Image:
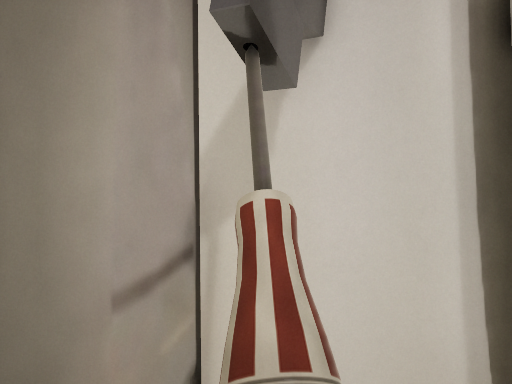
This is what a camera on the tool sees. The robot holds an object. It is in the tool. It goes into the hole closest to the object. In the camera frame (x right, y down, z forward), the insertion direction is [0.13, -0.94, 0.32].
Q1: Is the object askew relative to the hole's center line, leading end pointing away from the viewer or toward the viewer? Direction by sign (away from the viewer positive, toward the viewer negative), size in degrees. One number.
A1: +18
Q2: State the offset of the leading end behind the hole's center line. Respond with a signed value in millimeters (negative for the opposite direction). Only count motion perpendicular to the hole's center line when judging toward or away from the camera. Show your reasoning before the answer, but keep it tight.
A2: Leading end at (251, 43), hole at (250, 47)
Gap along the axis ≈ 0.7 mm
Pushed straight in, it lands at (251, 42)
Its miss has a component of 5.0 px toward the viewer
Scale that way ≈ 1.53 px/mm
Offset = 5.0 / 1.53 = 3.3 mm
Answer: -3.3
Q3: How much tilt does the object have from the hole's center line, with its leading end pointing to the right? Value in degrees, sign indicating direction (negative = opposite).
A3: -8
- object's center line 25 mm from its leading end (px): (254, 85)
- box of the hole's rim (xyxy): [243, 42, 258, 52]
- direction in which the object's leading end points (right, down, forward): [-0.05, -0.81, 0.59]
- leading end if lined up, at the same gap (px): (250, 48)
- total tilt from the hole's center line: 20°
